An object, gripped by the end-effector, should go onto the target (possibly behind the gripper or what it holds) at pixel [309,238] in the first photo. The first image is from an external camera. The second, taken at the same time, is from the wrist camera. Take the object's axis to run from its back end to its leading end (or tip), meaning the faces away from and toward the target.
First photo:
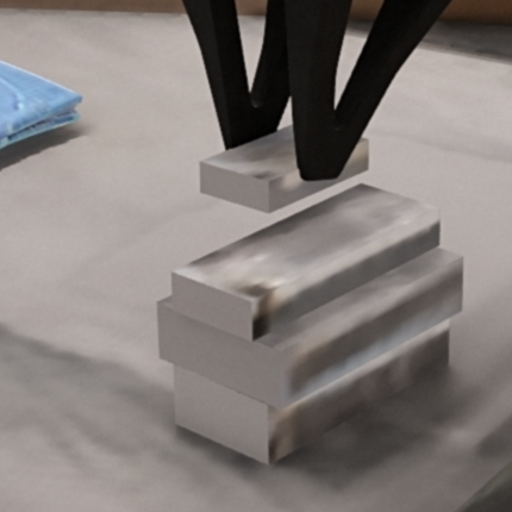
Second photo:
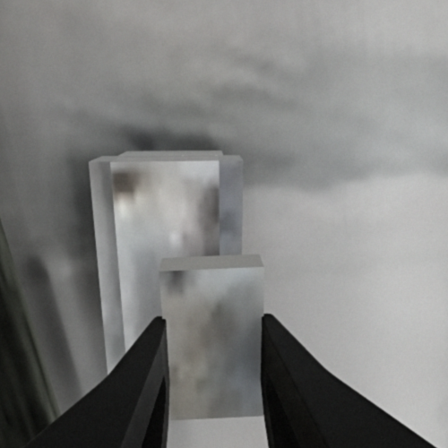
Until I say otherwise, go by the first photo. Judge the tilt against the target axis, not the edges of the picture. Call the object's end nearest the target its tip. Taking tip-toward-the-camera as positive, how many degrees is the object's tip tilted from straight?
2 degrees
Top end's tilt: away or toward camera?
away
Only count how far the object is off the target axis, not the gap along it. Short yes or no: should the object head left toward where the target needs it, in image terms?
No
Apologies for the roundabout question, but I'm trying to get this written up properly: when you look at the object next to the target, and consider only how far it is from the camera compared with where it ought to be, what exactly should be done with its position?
Move it closer to the camera
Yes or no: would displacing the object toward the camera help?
Yes
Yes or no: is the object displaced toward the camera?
No
